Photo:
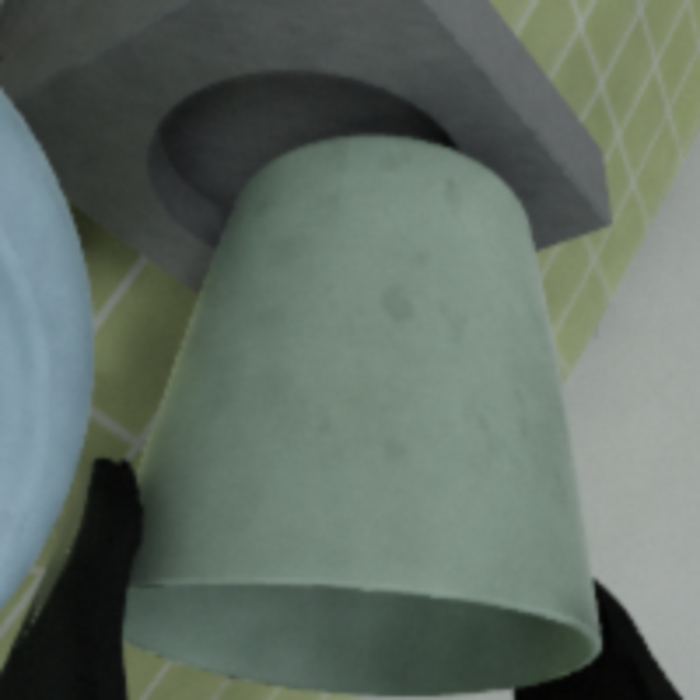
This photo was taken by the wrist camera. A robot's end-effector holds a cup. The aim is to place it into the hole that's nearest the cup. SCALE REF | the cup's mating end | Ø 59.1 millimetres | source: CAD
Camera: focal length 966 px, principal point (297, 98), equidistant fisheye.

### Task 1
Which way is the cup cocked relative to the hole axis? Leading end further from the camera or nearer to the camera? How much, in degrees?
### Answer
Further, 1.0°

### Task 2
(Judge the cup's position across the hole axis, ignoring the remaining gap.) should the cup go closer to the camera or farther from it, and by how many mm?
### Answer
closer to the camera, 5.5 mm

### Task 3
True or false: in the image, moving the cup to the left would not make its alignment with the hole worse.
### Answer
True

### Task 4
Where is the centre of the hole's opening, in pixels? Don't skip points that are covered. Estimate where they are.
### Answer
(305, 185)

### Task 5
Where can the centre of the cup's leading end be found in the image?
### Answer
(379, 224)

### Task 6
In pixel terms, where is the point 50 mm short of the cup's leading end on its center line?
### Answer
(362, 463)

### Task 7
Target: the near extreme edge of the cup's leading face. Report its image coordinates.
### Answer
(392, 129)

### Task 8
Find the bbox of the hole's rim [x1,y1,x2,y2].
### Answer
[147, 70, 467, 274]

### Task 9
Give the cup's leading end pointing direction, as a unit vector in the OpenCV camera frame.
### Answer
[0.11, -0.71, 0.70]

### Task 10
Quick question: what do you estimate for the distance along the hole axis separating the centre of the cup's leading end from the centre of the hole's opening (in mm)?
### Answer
3.6 mm

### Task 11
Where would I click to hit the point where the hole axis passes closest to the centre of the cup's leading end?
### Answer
(303, 200)

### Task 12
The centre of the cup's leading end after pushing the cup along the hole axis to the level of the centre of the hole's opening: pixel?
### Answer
(380, 209)
